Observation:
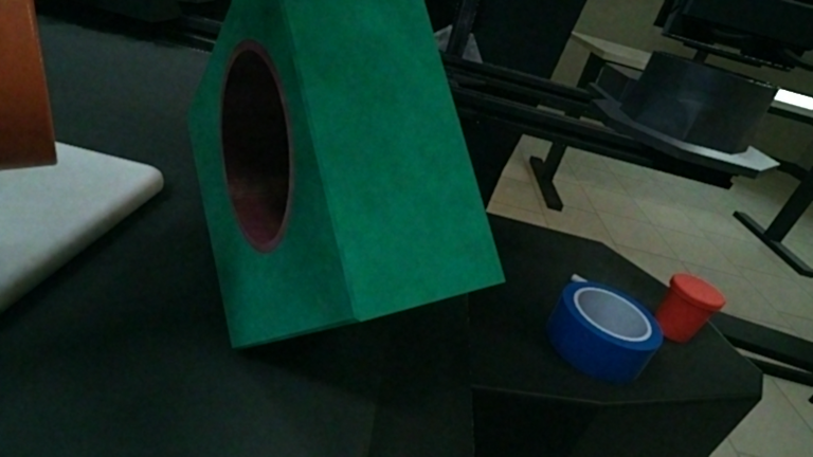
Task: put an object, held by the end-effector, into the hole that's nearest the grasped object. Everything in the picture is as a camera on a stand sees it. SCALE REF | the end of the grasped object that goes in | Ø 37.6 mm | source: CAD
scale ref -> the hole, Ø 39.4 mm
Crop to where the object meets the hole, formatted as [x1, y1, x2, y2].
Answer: [0, 0, 440, 440]
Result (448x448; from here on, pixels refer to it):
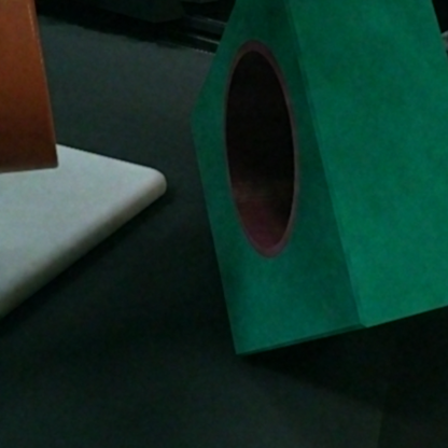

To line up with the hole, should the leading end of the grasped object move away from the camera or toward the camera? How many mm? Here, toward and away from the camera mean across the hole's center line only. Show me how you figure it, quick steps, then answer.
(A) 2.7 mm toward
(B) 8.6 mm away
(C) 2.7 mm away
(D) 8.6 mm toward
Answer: Leading end at (44, 67), hole at (255, 152)
Gap along the axis ≈ 32.5 mm
Pushed straight in, it lands at (237, 80)
Its miss has a component of 13.9 px away from the camera
Scale that way ≈ 1.61 px/mm
Offset = 13.9 / 1.61 = 8.6 mm
Final answer: D

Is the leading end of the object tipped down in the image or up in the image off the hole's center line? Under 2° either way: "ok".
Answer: ok

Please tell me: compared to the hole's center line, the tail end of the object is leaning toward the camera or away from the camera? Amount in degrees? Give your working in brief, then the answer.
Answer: If it were straight, the object would be seen about 89° from end-on
It's seen about 90° from end-on
Its tail end leans 90 - 89 = 1° away from the camera, so its leading end points toward the camera
Final answer: away, 1°

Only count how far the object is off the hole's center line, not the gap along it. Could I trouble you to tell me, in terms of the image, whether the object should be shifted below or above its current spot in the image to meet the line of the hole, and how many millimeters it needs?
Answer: Below, 14.5 mm

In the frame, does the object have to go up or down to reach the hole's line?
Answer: It has to go down in the frame.
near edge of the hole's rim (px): (295, 160)
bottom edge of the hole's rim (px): (259, 246)
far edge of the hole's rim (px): (226, 147)
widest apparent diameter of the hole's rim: 199 px
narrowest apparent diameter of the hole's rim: 67 px
